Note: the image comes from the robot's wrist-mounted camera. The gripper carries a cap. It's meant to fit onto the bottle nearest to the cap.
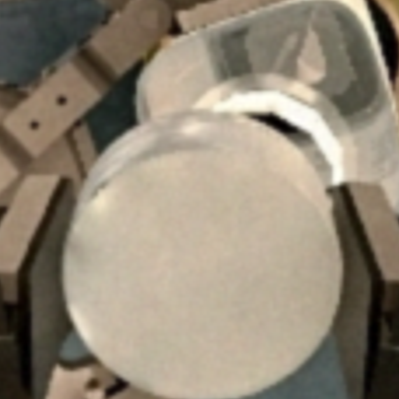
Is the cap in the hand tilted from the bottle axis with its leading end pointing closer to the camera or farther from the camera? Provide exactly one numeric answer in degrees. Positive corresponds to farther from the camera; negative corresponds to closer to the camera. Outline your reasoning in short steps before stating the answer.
If it were straight, the cap would be seen about 20° from end-on
It's seen about 23° from end-on
Its rear end leans 23 - 20 = 3° farther from the camera, so its leading end points closer to the camera
=> -3
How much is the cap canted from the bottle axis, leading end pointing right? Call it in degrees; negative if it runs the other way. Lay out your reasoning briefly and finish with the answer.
Leading end at (203, 232)
10 mm back along its center line: (201, 258)
If it were straight, that would be at (193, 252)
The difference has a component of 9.2 px right
At about 6.73 px/mm, that's 9.2 / 6.73 = 1.4 mm
Its rear end leans asin(1.4 / 10) = 8° that way, so its leading end points left
=> -8
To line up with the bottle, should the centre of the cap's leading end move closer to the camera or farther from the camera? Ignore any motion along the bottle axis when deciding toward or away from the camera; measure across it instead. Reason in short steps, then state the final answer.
Leading end at (203, 232), bottle at (254, 190)
Gap along the axis ≈ 41.0 mm
Pushed straight on, it lands at (231, 168)
Its miss has a component of 12.7 px closer to the camera
Scale that way ≈ 4.88 px/mm
Offset = 12.7 / 4.88 = 2.6 mm
=> farther
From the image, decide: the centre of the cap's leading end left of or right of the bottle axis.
left
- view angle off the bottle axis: 16°
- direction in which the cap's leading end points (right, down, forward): [0.03, -0.28, 0.96]
